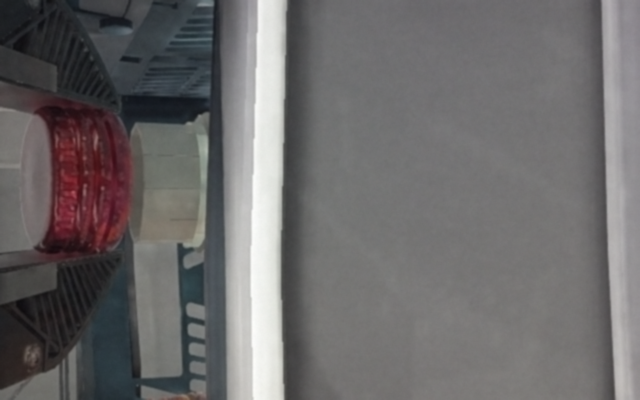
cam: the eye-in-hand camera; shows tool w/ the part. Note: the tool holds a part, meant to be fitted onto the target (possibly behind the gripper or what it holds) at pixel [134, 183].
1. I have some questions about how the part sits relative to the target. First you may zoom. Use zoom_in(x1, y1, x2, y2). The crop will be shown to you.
zoom_in(0, 70, 230, 300)
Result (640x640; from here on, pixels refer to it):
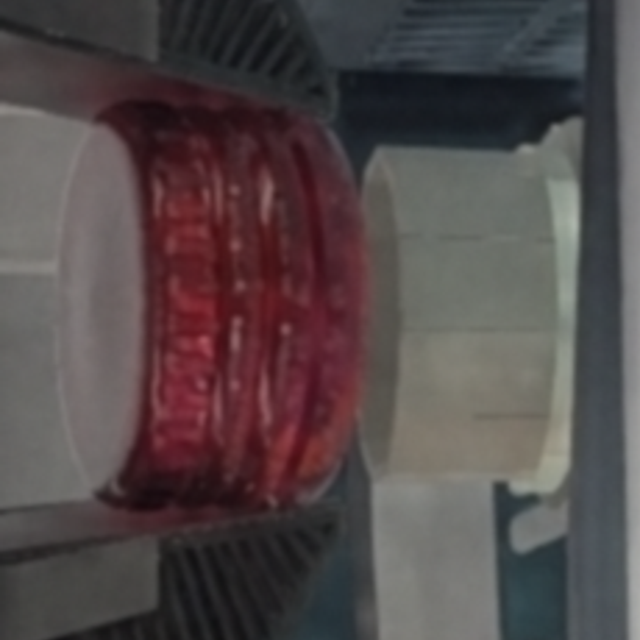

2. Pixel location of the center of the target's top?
(374, 316)

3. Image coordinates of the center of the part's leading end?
(305, 310)

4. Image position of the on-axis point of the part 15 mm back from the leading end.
(143, 307)

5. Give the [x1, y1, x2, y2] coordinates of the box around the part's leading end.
[241, 113, 378, 507]

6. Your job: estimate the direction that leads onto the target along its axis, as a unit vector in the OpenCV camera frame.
[0.91, 0.00, 0.41]

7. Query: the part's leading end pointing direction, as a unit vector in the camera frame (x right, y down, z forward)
[0.80, 0.00, 0.60]

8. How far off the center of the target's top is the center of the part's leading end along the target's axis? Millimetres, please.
6.6 mm

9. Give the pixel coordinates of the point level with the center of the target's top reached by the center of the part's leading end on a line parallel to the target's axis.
(374, 311)

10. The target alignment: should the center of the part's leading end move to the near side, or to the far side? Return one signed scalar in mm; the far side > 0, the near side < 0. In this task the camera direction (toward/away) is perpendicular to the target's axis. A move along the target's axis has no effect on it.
0.2

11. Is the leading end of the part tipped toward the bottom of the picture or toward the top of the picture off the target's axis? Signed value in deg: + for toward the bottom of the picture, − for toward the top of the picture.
0

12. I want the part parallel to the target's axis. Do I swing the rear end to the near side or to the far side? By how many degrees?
far side, 13°

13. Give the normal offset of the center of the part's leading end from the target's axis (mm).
0.5 mm
